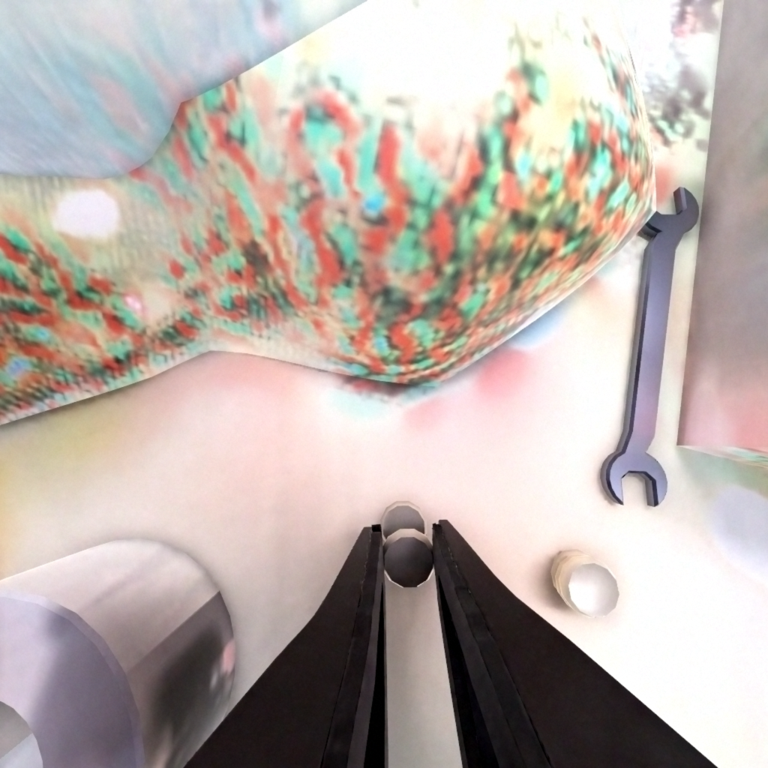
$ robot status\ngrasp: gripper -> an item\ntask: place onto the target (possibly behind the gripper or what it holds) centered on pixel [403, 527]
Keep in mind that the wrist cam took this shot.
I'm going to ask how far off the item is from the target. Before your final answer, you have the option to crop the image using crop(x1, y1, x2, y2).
crop(330, 480, 470, 620)
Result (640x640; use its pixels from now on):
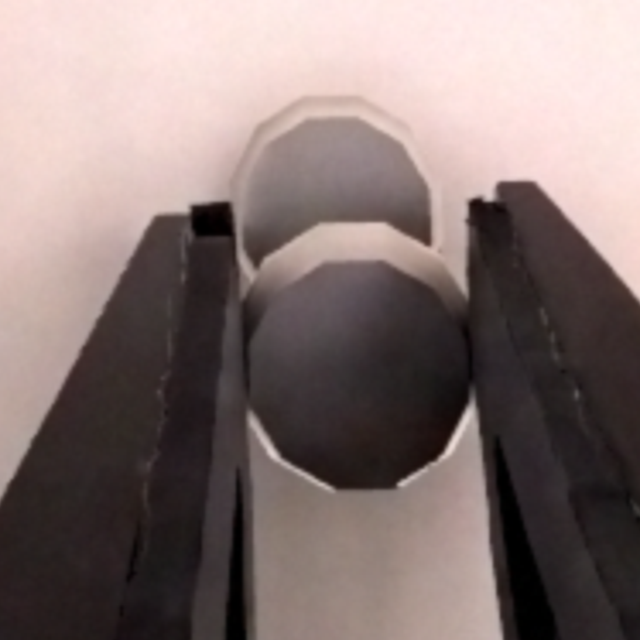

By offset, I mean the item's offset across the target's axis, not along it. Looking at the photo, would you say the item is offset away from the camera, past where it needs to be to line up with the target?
Yes

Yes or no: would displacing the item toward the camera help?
Yes

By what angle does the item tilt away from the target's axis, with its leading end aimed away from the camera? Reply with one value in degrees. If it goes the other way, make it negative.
-6

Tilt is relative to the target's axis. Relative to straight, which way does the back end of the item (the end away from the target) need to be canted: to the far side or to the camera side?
Camera side

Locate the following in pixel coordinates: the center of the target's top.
(336, 218)

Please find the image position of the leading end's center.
(355, 339)

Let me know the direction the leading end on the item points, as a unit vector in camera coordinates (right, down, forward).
[0.03, 0.07, 1.00]

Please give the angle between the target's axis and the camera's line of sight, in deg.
15°

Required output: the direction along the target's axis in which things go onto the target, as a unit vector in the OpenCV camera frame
[0.03, 0.18, 0.98]

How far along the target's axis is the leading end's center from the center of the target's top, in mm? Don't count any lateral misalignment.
Hard to tell when looking along the axis: roughly 6 to 18 mm. A look from the side would help.

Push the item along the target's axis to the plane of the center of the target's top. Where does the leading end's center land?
(349, 295)
